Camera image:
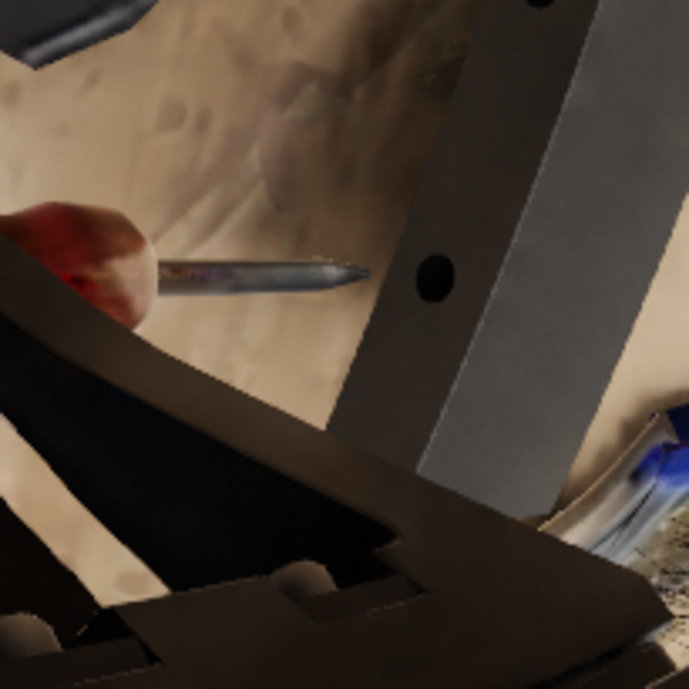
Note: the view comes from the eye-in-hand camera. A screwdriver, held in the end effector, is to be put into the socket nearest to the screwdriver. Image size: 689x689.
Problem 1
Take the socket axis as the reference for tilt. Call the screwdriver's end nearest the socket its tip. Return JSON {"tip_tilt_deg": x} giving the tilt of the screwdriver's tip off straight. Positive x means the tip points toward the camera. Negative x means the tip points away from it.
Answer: {"tip_tilt_deg": -2}
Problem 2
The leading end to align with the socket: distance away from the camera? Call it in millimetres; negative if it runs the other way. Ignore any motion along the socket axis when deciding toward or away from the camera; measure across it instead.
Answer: -0.3
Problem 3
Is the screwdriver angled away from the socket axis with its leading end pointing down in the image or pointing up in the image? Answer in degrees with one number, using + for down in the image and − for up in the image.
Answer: -5
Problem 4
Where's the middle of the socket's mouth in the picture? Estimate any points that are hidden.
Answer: (435, 278)
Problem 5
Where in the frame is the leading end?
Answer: (366, 273)
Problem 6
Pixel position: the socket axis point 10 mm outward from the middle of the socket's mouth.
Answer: (387, 274)
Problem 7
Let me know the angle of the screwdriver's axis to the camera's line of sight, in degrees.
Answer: 42°
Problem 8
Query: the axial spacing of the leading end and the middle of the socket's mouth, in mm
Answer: 13.8 mm
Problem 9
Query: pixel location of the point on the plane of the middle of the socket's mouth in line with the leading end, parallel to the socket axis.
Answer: (433, 279)
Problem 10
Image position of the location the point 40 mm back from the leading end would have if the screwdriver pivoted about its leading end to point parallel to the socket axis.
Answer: (122, 248)
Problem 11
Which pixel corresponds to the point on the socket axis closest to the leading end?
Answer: (368, 272)
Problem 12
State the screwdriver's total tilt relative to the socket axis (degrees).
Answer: 5°
